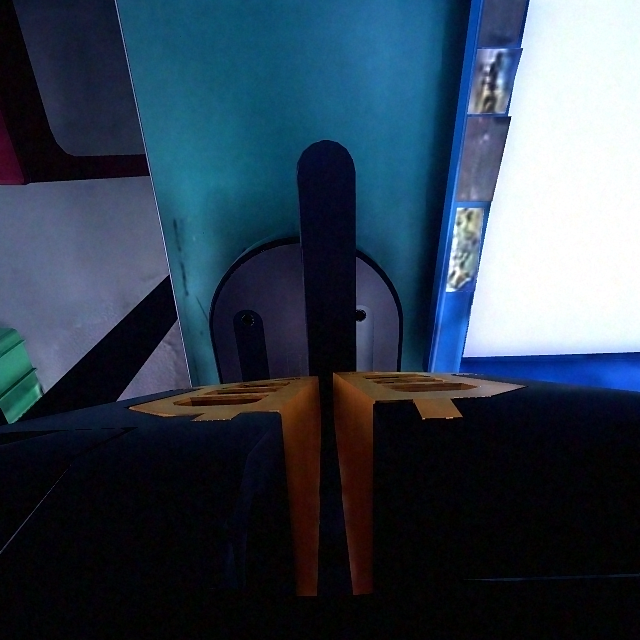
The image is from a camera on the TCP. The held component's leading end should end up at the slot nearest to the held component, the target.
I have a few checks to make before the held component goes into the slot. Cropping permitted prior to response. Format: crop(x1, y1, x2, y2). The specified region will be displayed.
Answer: crop(230, 400, 450, 620)
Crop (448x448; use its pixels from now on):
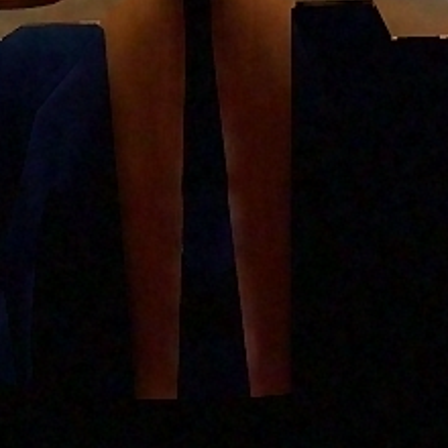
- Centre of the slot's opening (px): [224, 313]
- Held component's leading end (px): [221, 268]
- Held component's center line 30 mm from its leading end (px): [216, 128]
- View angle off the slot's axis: 6.3°
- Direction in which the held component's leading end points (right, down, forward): [0.04, 0.91, 0.41]
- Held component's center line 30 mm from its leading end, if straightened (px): [221, 227]
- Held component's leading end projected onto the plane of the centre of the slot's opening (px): [221, 279]
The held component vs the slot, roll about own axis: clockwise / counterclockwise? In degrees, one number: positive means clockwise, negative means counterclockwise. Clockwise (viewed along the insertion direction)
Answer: -14.2
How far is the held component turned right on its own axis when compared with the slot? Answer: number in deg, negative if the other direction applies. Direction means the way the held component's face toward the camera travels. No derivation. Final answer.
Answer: 14.2
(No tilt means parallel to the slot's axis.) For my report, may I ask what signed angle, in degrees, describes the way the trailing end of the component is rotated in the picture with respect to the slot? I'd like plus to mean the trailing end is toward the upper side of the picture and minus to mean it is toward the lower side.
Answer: +27.0°
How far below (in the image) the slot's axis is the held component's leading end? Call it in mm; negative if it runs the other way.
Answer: -5
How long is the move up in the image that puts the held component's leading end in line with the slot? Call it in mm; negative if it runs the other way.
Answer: -5
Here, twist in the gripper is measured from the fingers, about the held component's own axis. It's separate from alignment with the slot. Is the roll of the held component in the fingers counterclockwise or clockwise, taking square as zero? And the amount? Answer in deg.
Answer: Counterclockwise, 14.0°
